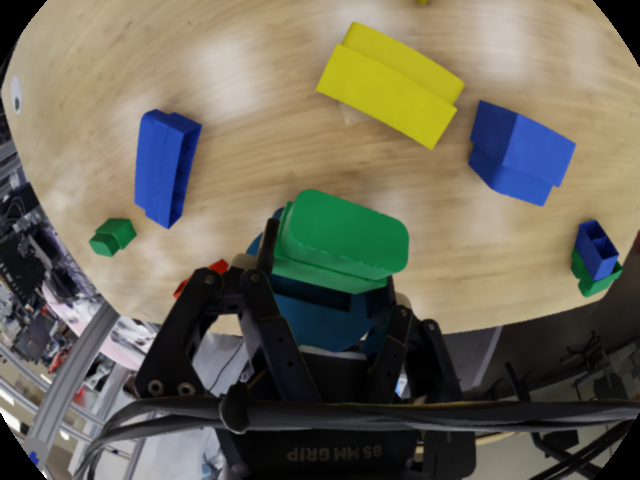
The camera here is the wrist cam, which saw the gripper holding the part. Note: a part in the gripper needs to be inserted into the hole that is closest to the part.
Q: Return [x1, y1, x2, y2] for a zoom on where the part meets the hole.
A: [220, 140, 410, 330]
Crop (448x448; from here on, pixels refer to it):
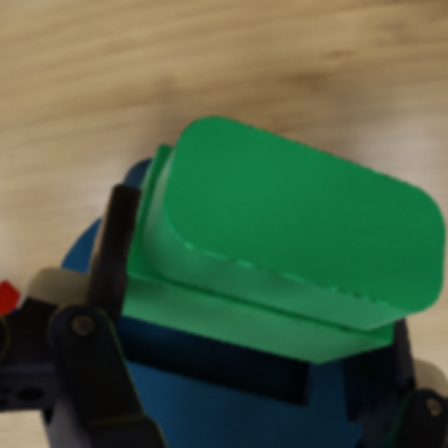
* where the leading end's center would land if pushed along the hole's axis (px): (219, 315)
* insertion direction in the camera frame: [-0.12, 0.43, 0.89]
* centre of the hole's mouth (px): (218, 331)
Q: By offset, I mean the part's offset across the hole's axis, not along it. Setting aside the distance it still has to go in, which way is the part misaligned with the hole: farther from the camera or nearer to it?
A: Farther
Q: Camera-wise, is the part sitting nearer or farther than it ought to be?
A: farther
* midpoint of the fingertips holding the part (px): (248, 243)
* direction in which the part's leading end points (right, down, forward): [-0.32, 0.31, 0.90]
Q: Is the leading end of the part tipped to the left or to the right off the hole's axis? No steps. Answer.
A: left
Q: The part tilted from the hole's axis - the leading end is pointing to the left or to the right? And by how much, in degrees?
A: 13 degrees left
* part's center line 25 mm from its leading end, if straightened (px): (239, 248)
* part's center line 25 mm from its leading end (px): (259, 261)
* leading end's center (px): (228, 285)
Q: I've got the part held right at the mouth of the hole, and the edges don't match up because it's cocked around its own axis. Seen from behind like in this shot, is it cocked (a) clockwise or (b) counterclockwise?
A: b
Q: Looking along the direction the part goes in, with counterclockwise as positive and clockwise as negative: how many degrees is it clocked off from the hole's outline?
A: 4°
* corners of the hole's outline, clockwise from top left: (134, 257), (326, 308), (307, 407), (102, 354)
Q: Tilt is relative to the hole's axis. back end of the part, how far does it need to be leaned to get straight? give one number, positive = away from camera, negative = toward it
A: +3°
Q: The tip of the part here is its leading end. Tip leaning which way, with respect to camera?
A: Away from the camera.
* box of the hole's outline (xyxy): [102, 257, 326, 407]
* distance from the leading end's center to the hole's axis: 5.6 mm
